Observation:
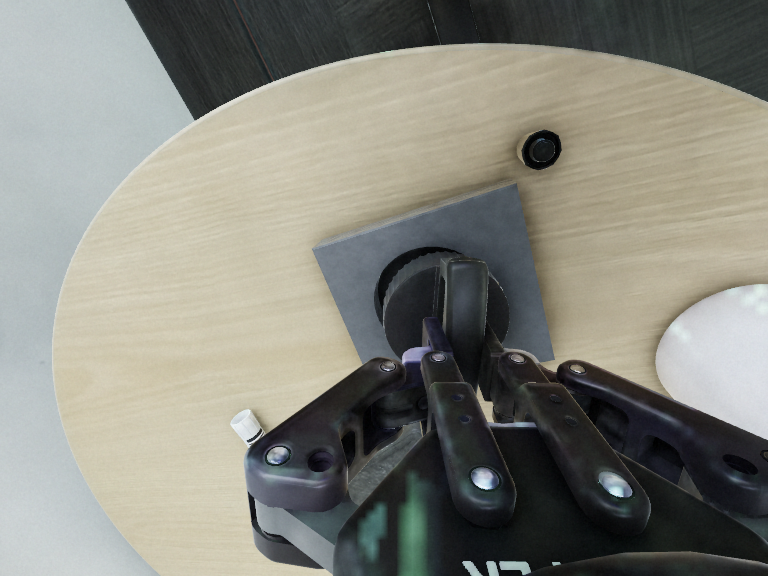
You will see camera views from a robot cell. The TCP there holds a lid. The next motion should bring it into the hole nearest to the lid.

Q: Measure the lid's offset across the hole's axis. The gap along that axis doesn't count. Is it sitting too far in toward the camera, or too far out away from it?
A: Too far in toward the camera
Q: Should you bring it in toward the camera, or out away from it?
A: Out away from it
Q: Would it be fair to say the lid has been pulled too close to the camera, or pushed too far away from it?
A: pulled
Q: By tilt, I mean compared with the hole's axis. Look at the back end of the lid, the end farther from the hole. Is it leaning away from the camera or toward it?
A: Toward it
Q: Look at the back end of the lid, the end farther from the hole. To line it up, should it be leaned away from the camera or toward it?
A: Away
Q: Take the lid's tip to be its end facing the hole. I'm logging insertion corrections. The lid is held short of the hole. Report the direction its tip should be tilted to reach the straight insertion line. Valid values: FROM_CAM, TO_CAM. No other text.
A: TO_CAM
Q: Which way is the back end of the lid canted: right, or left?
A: It's canted right.
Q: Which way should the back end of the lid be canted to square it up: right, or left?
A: It should be canted left.
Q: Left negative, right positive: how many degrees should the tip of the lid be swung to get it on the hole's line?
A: 8.9°
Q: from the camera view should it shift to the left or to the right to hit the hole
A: to the left
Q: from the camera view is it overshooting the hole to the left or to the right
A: to the right
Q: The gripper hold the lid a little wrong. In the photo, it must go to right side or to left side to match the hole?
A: Left side
